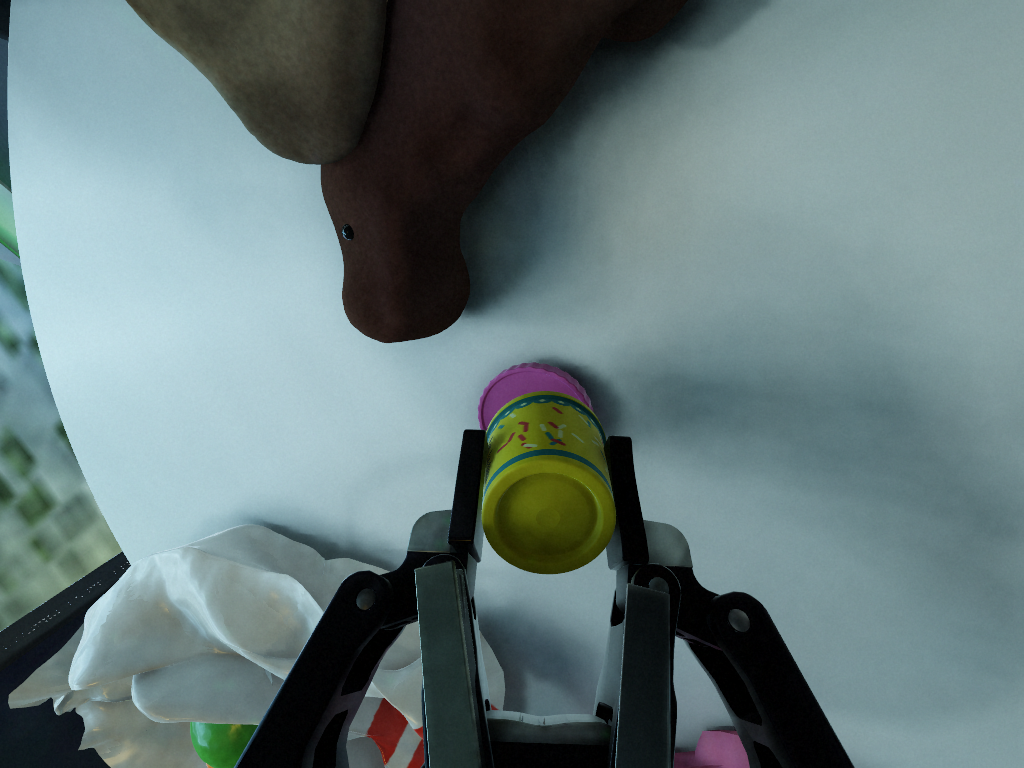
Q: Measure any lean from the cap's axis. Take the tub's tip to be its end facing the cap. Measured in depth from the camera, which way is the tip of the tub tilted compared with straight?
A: Away from the camera

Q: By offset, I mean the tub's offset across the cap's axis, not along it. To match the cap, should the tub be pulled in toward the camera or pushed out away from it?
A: Pushed out

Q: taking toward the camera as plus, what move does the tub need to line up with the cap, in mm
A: -5.1 mm

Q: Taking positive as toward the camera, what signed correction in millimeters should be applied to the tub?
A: -5.1 mm

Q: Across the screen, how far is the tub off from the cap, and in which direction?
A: 8.7 mm to the right

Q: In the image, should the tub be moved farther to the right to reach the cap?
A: No

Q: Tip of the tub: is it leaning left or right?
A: Left.
